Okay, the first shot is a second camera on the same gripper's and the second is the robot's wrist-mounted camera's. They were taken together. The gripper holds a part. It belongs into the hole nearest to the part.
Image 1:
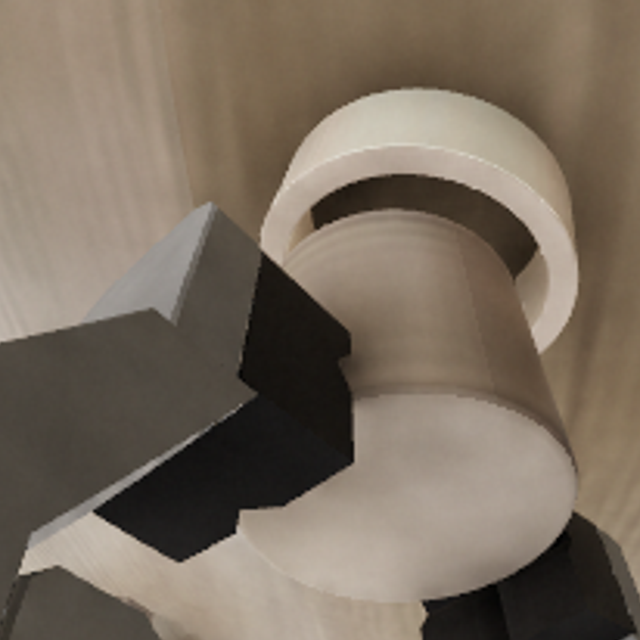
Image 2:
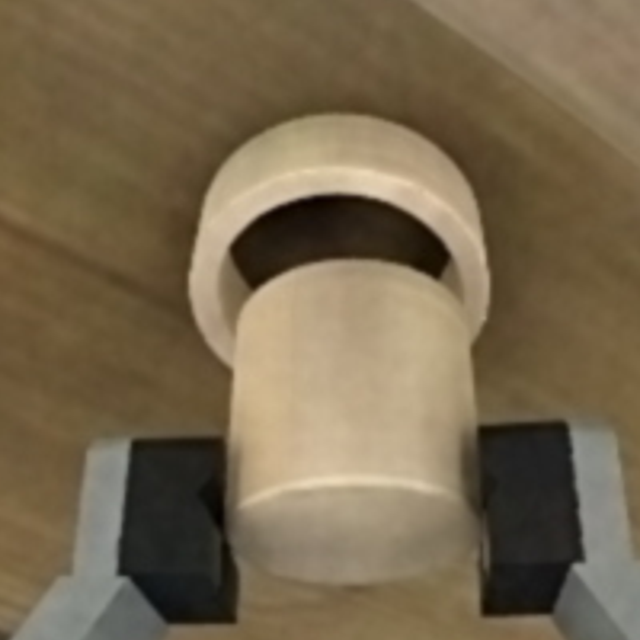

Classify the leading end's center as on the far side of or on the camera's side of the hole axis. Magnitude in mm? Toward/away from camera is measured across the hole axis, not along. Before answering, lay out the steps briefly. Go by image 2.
Image 2: leading end at x=352, y=329, hole at x=338, y=298
Image 1: leading end at x=392, y=318, hole at x=414, y=286
Let g be the gap along the axis, d the offset away from image 2's camera, and s the offset to the right in image 2
s ≈ 1.9 mm
In image 2 it looks 3.9 mm out along the axis: 0.63 g + 0.77 d - 0.01 s = 3.9
In image 1 it looks 4.2 mm out along the axis: 0.67 g - 0.49 d - 0.55 s = 4.2
Solving: g = 7.2 mm, d = -0.8 mm
Answer: 0.8 mm to the camera's side
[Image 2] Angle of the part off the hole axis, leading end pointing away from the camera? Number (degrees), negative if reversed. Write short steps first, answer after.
Leading end at x=352, y=329
20 mm back along its center line: x=353, y=469
If it were straight, that would be at x=350, y=447
The difference has a component of 26.4 px away from the camera
At about 5.8 px/mm, that's 26.4 / 5.8 = 4.6 mm
Its rear end leans asin(4.6 / 20) = 13° that way, so its leading end points towards the camera
Answer: -13
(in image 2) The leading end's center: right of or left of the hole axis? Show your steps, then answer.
Leading end at x=352, y=329, hole at x=338, y=298
Gap along the axis ≈ 7.2 mm
Pushed straight in, it lands at x=352, y=294
Its miss has a component of 14.1 px right
Scale that way ≈ 7.54 px/mm
Offset = 14.1 / 7.54 = 1.9 mm
Answer: Right
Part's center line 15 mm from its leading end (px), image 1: x=398, y=407
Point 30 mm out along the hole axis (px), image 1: x=379, y=494
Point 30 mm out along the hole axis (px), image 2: x=333, y=470
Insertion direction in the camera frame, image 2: [0.02, -0.69, 0.72]
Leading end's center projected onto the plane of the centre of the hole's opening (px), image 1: x=400, y=278
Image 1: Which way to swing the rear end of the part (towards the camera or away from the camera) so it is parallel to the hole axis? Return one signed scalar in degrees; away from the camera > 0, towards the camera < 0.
10
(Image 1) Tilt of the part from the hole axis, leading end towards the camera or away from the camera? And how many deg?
10° away
